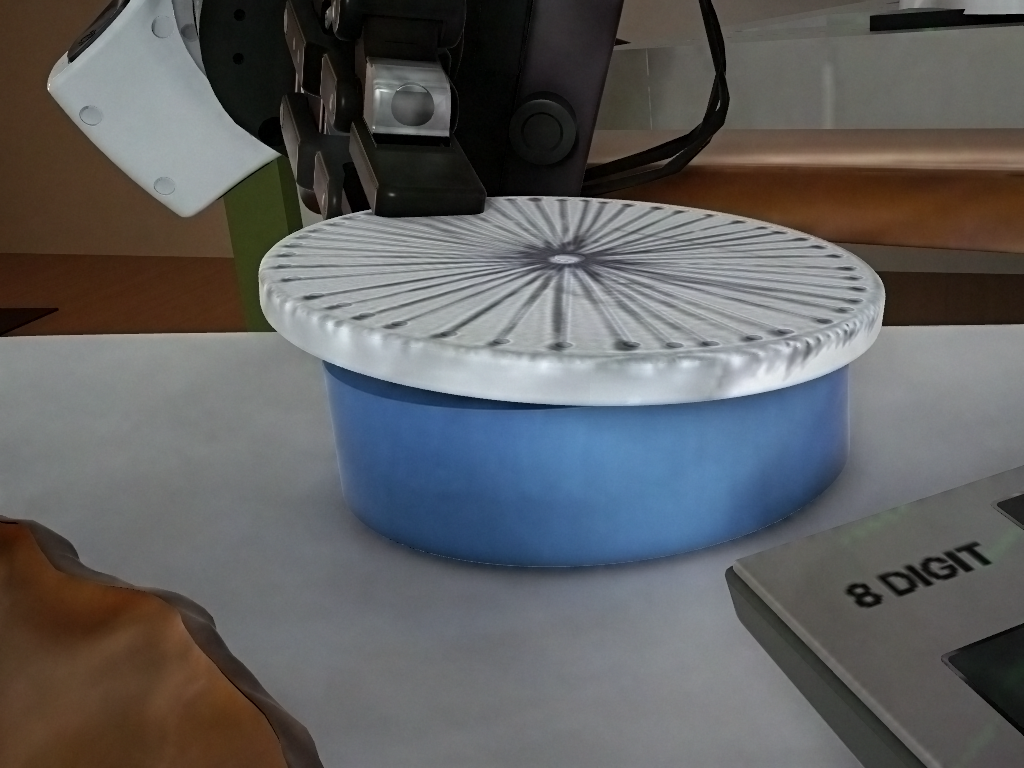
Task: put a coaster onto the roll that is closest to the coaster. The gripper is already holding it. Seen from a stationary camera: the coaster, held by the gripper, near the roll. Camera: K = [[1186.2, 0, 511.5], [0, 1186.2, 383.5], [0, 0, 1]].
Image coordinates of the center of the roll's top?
(580, 320)

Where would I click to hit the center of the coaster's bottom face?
(567, 301)

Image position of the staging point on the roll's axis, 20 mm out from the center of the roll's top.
(571, 213)

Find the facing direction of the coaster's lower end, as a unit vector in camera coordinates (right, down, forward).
[-0.02, 0.93, 0.35]

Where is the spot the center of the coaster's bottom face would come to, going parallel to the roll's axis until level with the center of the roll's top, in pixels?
(571, 345)

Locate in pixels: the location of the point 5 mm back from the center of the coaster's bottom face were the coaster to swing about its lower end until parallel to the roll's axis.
(565, 273)

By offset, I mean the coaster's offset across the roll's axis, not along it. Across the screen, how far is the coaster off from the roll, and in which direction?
2.0 mm to the left

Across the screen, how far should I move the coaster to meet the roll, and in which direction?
2.0 mm to the right

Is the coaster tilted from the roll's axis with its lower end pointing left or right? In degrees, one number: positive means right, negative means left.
-7

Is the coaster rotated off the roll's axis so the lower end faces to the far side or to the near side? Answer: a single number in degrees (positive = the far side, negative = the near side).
2

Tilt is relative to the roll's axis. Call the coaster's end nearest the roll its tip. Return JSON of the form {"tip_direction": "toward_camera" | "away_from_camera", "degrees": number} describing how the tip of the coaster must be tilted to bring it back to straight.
{"tip_direction": "toward_camera", "degrees": 2}

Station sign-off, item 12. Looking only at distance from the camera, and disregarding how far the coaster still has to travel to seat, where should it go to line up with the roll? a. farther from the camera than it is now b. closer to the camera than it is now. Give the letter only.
a

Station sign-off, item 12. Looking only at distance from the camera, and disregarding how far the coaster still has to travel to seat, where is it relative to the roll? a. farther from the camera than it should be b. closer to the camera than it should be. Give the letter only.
b
